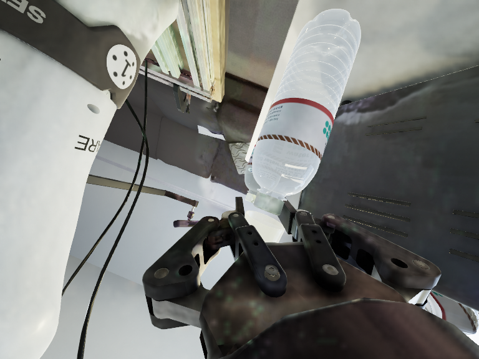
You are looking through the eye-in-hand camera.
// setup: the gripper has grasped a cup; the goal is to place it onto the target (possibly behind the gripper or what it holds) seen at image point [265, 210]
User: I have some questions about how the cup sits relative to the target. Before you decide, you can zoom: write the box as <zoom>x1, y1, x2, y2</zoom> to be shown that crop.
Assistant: <zoom>210, 180, 310, 280</zoom>
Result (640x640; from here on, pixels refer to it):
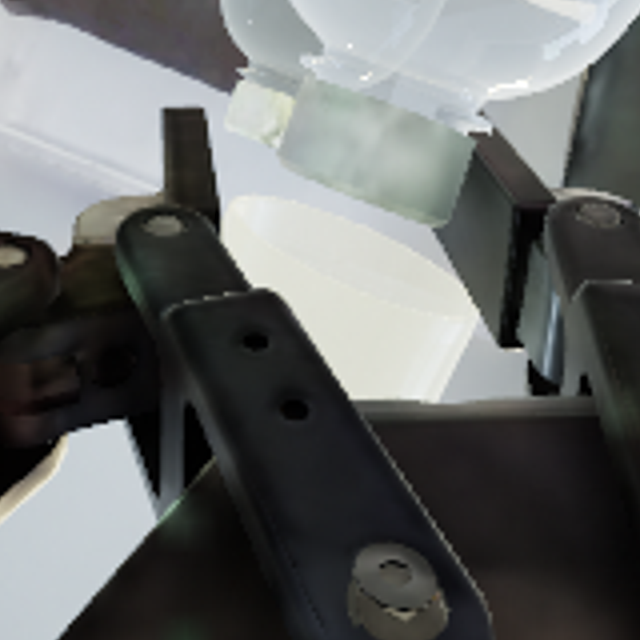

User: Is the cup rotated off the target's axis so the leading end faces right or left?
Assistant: Right

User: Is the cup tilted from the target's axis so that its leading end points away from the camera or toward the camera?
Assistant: Toward

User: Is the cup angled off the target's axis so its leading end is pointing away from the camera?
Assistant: No

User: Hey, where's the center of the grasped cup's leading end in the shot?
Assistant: [352, 251]

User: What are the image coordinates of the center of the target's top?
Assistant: [357, 196]

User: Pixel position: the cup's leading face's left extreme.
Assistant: [231, 197]

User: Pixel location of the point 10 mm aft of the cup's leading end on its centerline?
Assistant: [328, 312]

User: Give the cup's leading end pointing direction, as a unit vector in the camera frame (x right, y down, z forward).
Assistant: [0.35, -0.93, -0.07]

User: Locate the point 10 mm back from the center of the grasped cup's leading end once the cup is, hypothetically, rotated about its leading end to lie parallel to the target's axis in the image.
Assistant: [329, 315]
